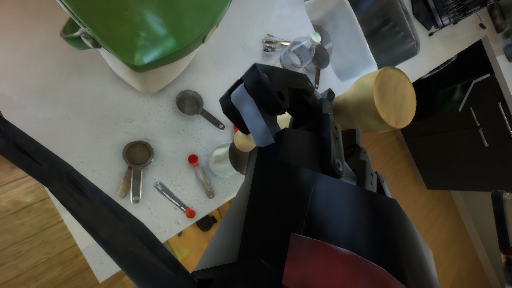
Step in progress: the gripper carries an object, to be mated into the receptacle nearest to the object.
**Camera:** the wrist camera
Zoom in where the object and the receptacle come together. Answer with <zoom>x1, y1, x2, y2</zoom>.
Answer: <zoom>180, 90, 290, 200</zoom>
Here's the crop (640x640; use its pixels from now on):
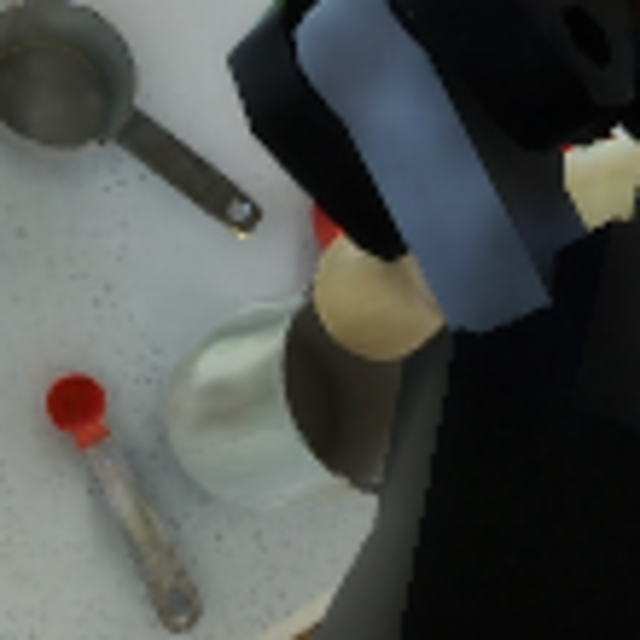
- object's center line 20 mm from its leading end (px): (399, 285)
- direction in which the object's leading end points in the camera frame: [-0.37, 0.08, 0.93]
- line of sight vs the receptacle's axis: 25°
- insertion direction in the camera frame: [-0.43, 0.15, 0.89]
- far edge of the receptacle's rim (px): (502, 334)

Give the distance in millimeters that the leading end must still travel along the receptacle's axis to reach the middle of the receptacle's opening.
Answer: Hard to tell from this far: probably 0 to 23 mm. A closer look would settle it.
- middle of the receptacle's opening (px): (401, 372)

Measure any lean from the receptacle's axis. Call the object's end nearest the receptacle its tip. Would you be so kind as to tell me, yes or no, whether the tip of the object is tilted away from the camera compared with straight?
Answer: Yes

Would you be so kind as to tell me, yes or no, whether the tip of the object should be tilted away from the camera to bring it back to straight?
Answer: No
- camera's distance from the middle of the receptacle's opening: 39.3 cm
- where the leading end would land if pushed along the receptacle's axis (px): (373, 293)
